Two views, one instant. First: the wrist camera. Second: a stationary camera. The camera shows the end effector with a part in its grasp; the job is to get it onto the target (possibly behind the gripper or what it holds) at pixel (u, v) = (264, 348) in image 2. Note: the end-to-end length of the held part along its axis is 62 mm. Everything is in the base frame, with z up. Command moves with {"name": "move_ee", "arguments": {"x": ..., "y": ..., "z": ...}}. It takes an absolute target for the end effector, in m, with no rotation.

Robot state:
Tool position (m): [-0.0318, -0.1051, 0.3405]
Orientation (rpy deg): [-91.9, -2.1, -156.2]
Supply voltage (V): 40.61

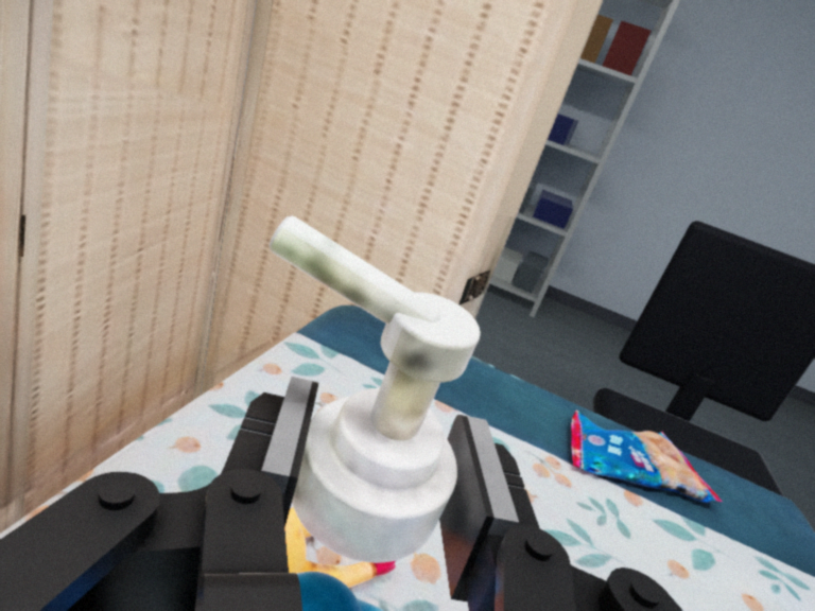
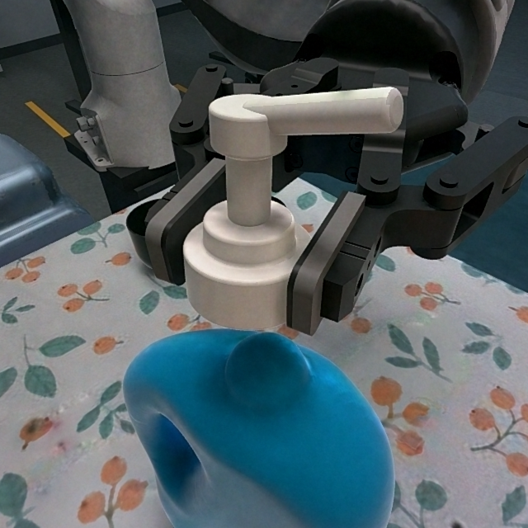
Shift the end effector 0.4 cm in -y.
{"name": "move_ee", "arguments": {"x": -0.0318, "y": -0.1091, "z": 0.3405}}
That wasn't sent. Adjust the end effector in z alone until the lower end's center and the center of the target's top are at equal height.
{"name": "move_ee", "arguments": {"x": -0.0318, "y": -0.1051, "z": 0.3091}}
